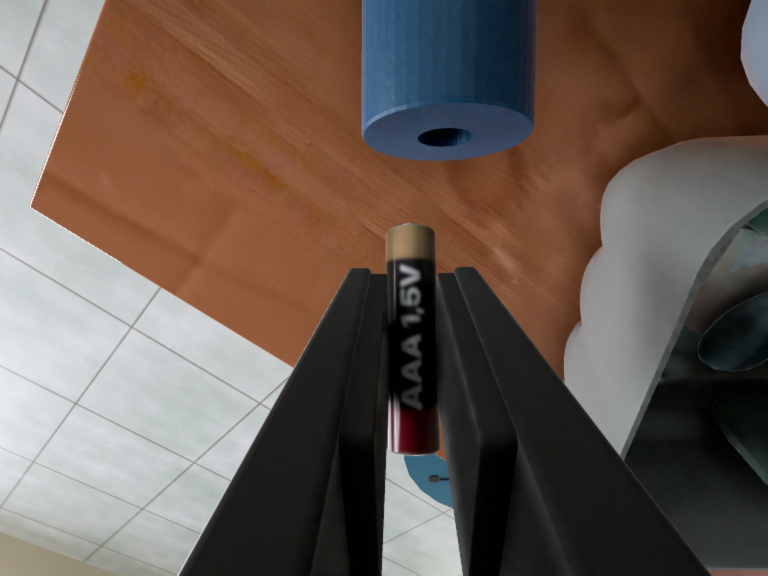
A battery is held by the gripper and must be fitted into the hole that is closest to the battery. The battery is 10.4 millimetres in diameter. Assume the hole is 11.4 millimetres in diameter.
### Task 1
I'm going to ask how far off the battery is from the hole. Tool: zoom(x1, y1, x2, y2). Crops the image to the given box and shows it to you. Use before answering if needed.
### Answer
zoom(200, 80, 540, 420)
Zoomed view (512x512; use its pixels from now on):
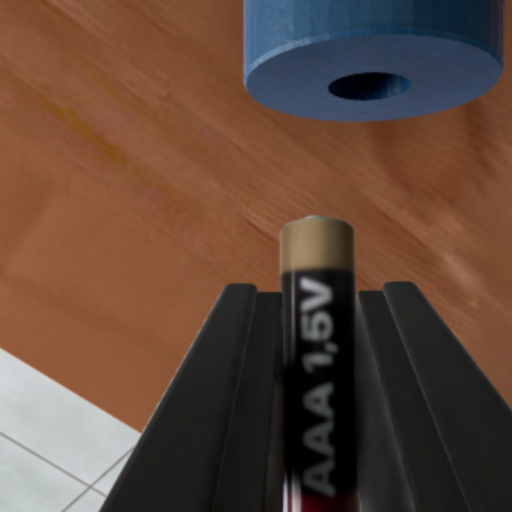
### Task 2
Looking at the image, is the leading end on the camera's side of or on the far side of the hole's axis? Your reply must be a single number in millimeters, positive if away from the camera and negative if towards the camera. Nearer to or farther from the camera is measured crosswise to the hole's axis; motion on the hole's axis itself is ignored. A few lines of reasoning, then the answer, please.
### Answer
Leading end at (316, 219), hole at (369, 87)
Gap along the axis ≈ 18.2 mm
Pushed straight in, it lands at (317, 86)
Its miss has a component of 2.1 px towards the camera
Scale that way ≈ 2.44 px/mm
Offset = 2.1 / 2.44 = 0.9 mm
Final answer: -0.9
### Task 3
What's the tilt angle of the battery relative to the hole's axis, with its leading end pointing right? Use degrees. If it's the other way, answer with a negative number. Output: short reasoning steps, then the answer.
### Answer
Leading end at (316, 219)
30 mm back along its center line: (319, 439)
If it were straight, that would be at (314, 431)
The difference has a component of 6.8 px right
At about 7.32 px/mm, that's 6.8 / 7.32 = 0.9 mm
Its back end leans asin(0.9 / 30) = 2° that way, so its leading end points left
Final answer: -2
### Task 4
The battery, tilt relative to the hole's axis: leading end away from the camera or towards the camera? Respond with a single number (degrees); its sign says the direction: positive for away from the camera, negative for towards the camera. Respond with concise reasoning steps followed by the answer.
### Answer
If it were straight, the battery would be seen about 84° from end-on
It's seen about 71° from end-on
Its back end leans 84 - 71 = 13° towards the camera, so its leading end points away from the camera
Final answer: 13
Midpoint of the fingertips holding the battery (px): (318, 369)
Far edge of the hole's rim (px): (367, 100)
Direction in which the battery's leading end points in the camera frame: [0.00, -0.99, 0.17]
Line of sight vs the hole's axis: 72°
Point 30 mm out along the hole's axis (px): (365, 304)
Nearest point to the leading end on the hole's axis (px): (367, 219)
